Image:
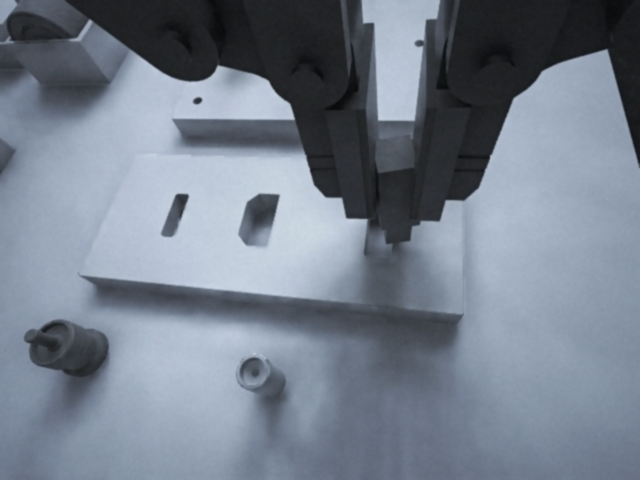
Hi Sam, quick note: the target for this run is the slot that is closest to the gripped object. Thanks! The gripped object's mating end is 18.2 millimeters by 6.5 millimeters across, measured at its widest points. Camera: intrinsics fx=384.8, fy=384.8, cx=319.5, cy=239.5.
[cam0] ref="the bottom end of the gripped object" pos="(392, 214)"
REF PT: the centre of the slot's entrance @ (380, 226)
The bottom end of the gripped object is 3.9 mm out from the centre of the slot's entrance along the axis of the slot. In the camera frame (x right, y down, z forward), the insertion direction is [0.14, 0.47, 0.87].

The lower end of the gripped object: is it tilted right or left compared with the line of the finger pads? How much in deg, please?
0°
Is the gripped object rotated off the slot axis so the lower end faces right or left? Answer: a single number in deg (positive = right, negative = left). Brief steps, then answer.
Lower end at (392, 214)
20 mm back along its center line: (393, 169)
If it were straight, that would be at (394, 169)
The difference has a component of 0.3 px left
At about 4.33 px/mm, that's 0.3 / 4.33 = 0.1 mm
Its tail end leans asin(0.1 / 20) = 0° that way
Answer: 0
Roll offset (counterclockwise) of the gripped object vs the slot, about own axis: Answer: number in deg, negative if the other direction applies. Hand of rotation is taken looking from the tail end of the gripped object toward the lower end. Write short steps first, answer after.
Across its lower end, its midline runs from (380, 216) to (404, 212)
Matched to the slot, that would run from (380, 213) to (404, 214)
So it's rolled about 14° counterclockwise
Answer: 14
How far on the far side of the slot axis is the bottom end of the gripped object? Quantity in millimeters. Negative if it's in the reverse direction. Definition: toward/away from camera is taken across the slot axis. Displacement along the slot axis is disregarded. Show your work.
Lower end at (392, 214), slot at (380, 226)
Gap along the axis ≈ 3.9 mm
Pushed straight in, it lands at (392, 221)
Its miss has a component of 4.8 px to the far side
Scale that way ≈ 3.0 px/mm
Offset = 4.8 / 3.0 = 1.6 mm
Answer: 1.6
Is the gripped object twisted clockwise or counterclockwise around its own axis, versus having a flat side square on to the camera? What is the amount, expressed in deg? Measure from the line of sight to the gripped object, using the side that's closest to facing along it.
11° counterclockwise
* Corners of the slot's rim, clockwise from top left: (370, 197), (396, 198), (391, 257), (363, 255)
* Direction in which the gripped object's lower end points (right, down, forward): [0.15, 0.47, 0.87]
